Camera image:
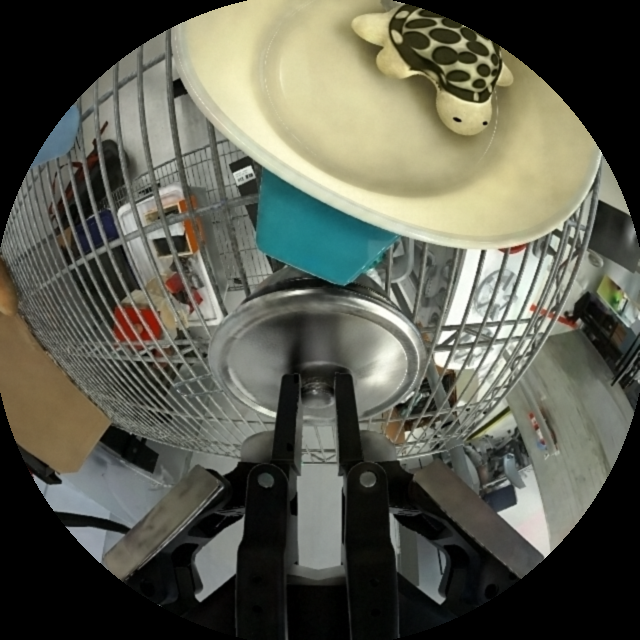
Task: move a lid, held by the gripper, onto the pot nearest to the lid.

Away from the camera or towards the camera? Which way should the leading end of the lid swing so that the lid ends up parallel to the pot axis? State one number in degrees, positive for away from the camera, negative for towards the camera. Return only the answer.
2
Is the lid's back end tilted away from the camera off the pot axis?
Yes
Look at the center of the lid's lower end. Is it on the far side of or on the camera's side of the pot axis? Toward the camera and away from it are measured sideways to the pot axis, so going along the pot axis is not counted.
Camera's side
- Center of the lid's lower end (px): [317, 380]
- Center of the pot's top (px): [318, 364]
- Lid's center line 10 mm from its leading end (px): [317, 399]
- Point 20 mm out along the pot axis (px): [317, 397]
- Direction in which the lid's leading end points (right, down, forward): [0.00, -0.65, 0.76]
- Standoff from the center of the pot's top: 0.0146 m
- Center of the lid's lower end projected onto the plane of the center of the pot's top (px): [318, 356]
